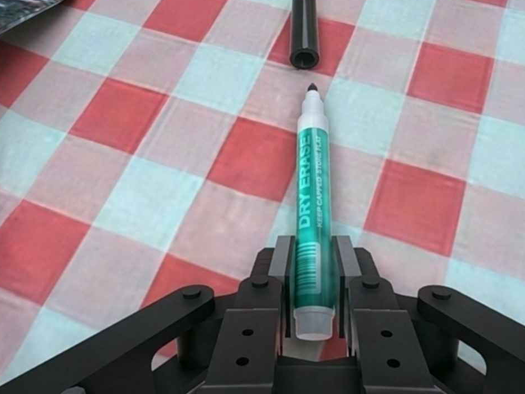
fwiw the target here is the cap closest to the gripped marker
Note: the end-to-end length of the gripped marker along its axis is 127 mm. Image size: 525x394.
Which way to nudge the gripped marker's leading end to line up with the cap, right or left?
Left
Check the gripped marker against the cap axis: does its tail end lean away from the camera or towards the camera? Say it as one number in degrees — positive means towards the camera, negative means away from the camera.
7
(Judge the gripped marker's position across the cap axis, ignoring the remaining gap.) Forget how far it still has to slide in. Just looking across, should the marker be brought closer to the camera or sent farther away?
farther away
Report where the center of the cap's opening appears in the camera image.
(304, 59)
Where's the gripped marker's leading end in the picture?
(312, 83)
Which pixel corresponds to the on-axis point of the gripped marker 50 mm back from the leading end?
(313, 161)
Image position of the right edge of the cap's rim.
(314, 59)
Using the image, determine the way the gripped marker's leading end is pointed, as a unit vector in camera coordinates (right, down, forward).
[0.02, -0.86, 0.50]
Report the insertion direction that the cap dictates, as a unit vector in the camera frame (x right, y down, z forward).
[0.00, -0.92, 0.39]
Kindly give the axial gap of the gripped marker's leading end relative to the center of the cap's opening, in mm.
18.4 mm
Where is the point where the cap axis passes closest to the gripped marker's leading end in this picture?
(304, 86)
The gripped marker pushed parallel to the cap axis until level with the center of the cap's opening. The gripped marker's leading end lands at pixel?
(312, 56)
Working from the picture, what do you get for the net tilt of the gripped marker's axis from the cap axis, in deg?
7°
